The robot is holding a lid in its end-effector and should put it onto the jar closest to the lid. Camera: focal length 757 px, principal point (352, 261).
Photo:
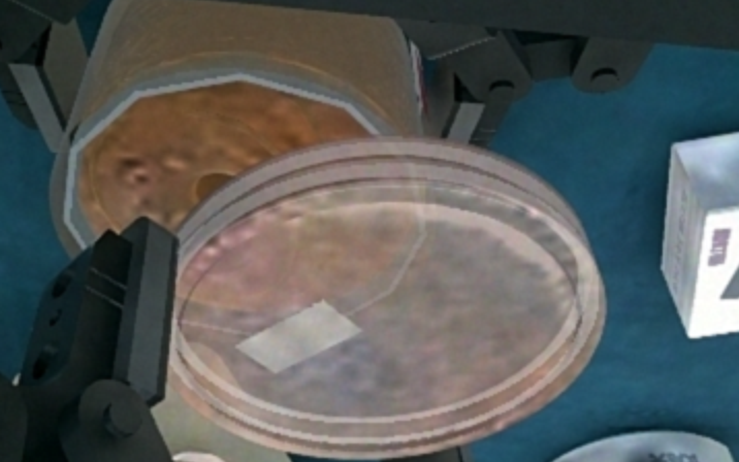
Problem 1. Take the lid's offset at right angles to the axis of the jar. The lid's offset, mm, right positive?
27.6 mm
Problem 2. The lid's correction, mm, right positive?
-27.6 mm
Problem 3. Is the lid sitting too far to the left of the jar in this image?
No
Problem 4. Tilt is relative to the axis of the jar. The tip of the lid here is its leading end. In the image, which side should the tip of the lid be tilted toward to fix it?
Right
